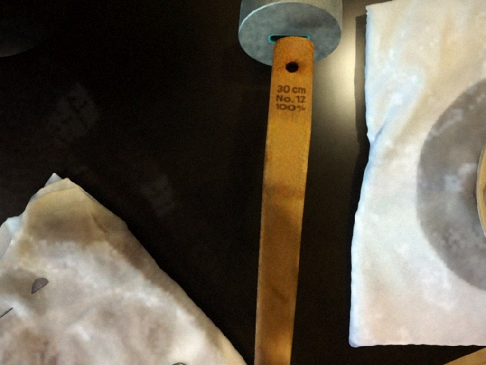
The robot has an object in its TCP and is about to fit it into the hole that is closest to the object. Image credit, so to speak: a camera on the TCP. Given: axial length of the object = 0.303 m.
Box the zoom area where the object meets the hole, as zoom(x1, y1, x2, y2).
zoom(170, 0, 410, 240)
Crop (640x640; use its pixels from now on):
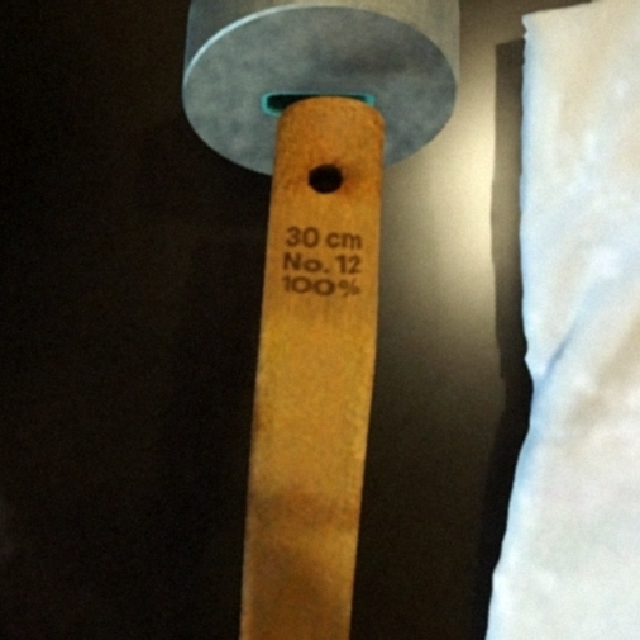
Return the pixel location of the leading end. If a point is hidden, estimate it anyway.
x=331, y=107
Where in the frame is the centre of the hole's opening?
x=317, y=105
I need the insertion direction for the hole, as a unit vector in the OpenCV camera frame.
[0.07, -0.97, 0.21]
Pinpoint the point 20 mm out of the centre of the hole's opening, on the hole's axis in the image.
x=313, y=185
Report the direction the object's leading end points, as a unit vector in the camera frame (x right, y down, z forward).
[0.10, -0.95, 0.30]
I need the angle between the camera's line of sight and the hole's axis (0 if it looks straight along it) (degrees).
54°
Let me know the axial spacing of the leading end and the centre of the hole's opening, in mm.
8.8 mm
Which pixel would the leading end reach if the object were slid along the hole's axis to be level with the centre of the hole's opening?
x=332, y=71
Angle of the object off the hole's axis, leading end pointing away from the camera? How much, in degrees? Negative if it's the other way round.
5
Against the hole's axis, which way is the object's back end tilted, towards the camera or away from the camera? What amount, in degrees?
Towards, 5°
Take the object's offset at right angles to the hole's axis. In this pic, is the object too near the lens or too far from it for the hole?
Too near
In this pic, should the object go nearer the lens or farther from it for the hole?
Farther
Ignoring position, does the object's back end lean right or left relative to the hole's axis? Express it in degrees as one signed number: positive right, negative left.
-1
